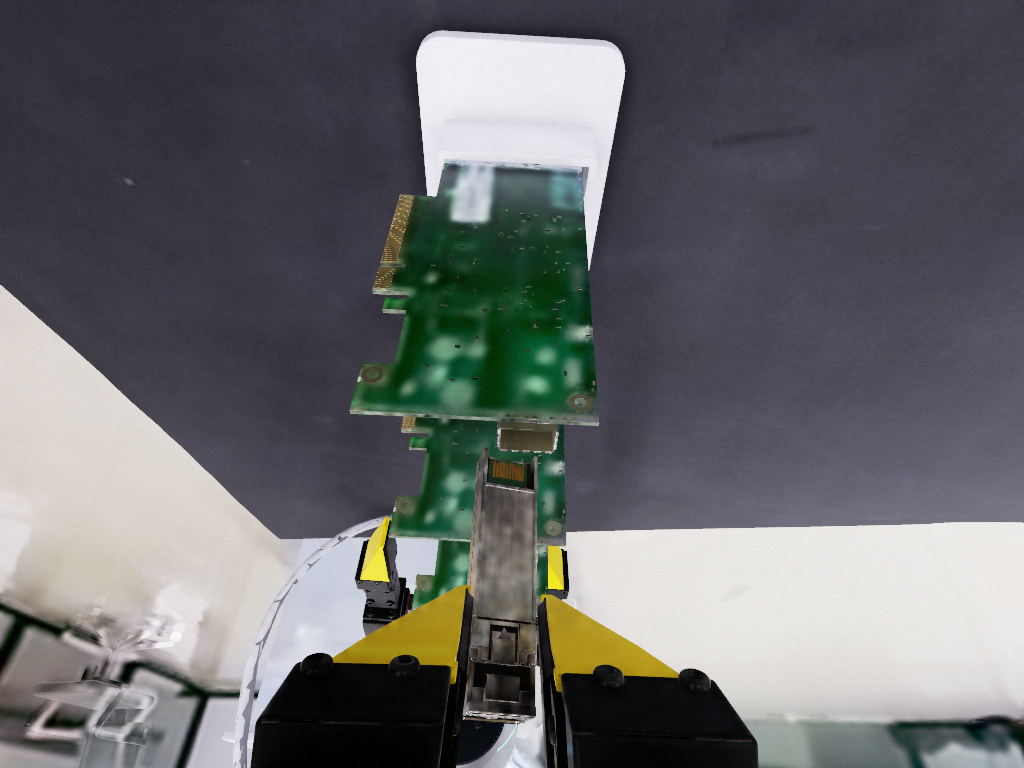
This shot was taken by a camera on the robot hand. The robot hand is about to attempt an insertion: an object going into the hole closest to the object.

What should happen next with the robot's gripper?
Tilt the object's tail end 3.4 deg towards the camera, pivoting on its leading end. Twist it 14.8 deg counterclockwise, as seen from its tail end. Shift the object 4.9 mm right and 1.6 mm away from the camera. Then push it straight in.
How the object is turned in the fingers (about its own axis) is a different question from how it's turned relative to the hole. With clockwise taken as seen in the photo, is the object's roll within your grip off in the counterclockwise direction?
No
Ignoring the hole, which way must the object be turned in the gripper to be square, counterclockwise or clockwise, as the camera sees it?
It must be turned counterclockwise in the gripper.
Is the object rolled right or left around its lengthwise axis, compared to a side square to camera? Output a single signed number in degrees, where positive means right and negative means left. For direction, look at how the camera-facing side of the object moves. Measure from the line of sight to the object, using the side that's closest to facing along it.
+14.7
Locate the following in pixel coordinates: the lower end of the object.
(507, 457)
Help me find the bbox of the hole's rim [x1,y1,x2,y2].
[499, 428, 555, 451]
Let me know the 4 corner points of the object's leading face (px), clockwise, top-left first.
(485, 444), (538, 453), (528, 468), (476, 460)
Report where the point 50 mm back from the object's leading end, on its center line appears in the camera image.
(496, 680)
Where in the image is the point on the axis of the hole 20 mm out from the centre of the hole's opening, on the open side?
(525, 511)
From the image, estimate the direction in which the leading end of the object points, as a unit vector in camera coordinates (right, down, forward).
[0.04, -0.81, 0.58]
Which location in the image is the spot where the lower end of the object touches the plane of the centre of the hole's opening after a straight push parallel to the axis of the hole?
(508, 436)
